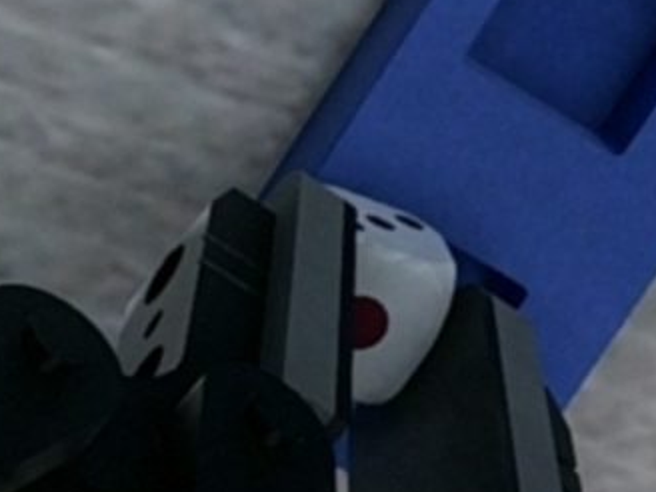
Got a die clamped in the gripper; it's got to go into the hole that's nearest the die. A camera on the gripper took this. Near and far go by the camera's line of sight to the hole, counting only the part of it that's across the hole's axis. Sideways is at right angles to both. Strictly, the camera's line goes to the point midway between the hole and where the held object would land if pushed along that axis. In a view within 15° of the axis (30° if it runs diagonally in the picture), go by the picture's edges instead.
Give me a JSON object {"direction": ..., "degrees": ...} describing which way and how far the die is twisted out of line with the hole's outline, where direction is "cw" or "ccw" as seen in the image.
{"direction": "ccw", "degrees": 10}
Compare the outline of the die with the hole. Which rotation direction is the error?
Counterclockwise
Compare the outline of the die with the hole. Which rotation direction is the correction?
Clockwise
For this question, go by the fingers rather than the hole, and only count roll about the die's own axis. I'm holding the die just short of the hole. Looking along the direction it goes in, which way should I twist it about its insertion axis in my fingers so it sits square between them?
Clockwise
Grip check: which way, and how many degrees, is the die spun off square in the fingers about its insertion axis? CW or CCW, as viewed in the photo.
CCW 13°
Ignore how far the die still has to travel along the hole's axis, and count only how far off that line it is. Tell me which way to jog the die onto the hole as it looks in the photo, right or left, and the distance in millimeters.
Right, 3.4 millimeters
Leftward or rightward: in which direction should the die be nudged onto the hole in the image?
Rightward
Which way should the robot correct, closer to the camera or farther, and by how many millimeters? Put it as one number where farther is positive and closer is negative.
+10.3 mm
